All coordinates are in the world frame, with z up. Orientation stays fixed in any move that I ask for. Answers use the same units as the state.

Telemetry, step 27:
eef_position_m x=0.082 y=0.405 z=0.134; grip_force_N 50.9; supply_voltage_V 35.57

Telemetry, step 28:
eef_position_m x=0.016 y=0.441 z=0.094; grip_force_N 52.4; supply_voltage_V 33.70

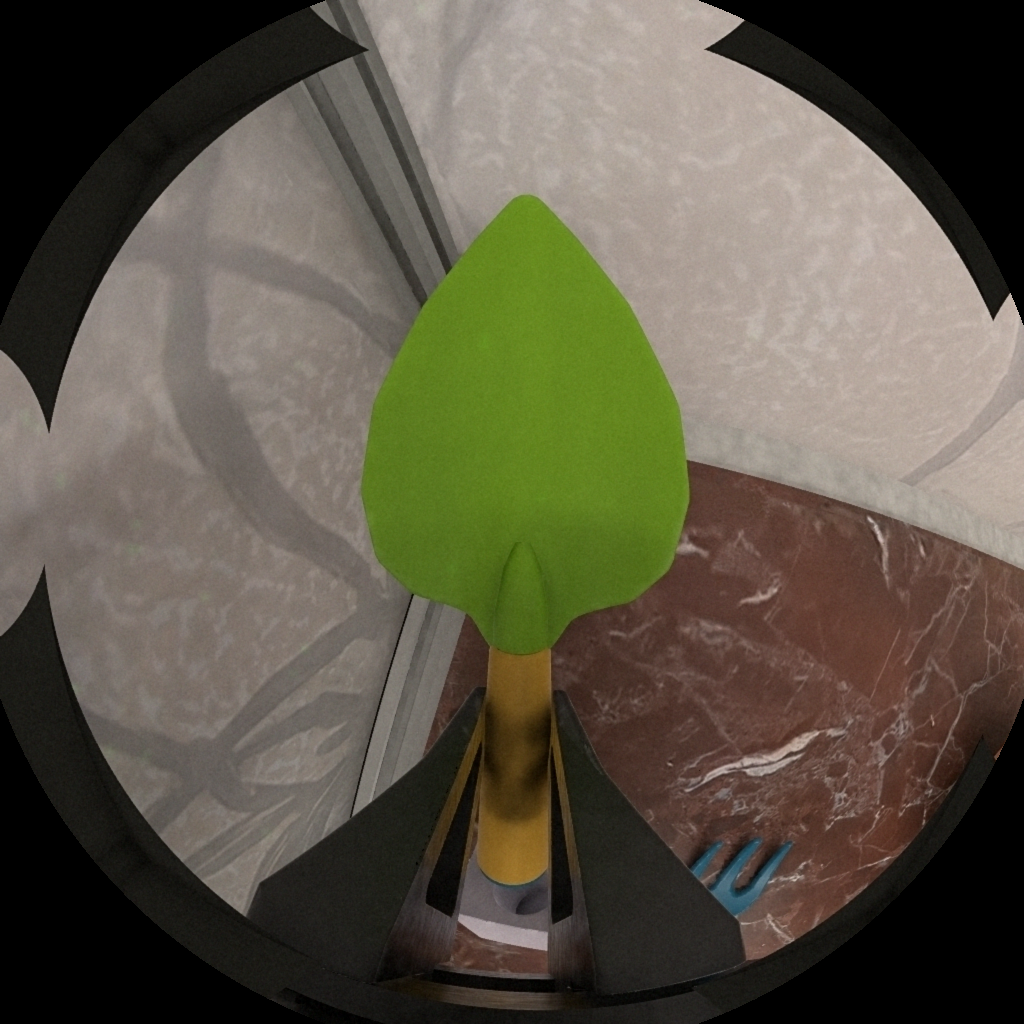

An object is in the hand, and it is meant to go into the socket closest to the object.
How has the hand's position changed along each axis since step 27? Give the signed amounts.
x=-0.066 y=0.036 z=-0.040

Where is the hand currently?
x=0.016 y=0.441 z=0.094
